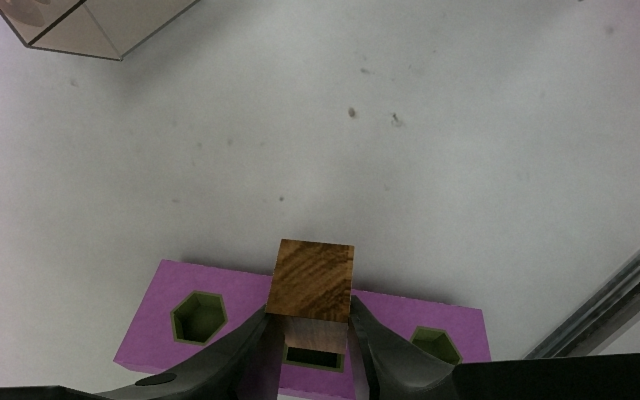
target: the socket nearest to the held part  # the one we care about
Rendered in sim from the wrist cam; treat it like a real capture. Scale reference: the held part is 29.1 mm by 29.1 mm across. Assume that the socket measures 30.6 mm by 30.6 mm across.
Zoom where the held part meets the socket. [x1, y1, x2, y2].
[220, 200, 420, 400]
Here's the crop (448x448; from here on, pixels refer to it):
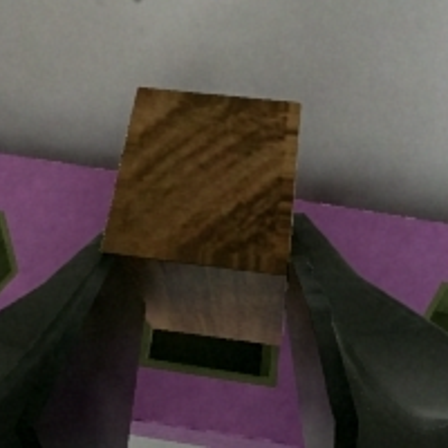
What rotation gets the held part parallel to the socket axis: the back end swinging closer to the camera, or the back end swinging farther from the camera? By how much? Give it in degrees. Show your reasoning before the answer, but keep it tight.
Leading end at (224, 268)
50 mm back along its center line: (209, 191)
If it were straight, that would be at (251, 177)
The difference has a component of 24.9 px closer to the camera
At about 5.39 px/mm, that's 24.9 / 5.39 = 4.6 mm
Its back end leans asin(4.6 / 50) = 5° that way, so its leading end points farther from the camera
Final answer: 5° farther
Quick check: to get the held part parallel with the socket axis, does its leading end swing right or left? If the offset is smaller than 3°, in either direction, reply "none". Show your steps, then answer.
Leading end at (224, 268)
50 mm back along its center line: (209, 191)
If it were straight, that would be at (251, 177)
The difference has a component of 35.6 px left
At about 5.77 px/mm, that's 35.6 / 5.77 = 6.2 mm
Its back end leans asin(6.2 / 50) = 7° that way, so its leading end points right
Final answer: left
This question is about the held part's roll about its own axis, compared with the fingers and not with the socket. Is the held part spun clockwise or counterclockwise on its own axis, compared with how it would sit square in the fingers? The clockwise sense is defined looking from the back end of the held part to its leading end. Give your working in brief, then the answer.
Across its leading end, its midline runs from (162, 261) to (287, 276)
Square in the fingers, that would run from (161, 271) to (288, 266)
So it's rolled about 9° clockwise
Final answer: clockwise
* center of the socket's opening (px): (215, 303)
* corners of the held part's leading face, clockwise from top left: (173, 200), (293, 213), (282, 346), (150, 328)
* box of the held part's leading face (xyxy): [150, 200, 293, 346]
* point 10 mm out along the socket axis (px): (219, 292)
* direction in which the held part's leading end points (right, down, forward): [0.05, 0.57, 0.82]
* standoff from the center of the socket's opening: 26.8 mm
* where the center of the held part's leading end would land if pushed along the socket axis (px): (214, 302)
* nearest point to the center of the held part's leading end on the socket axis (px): (225, 270)
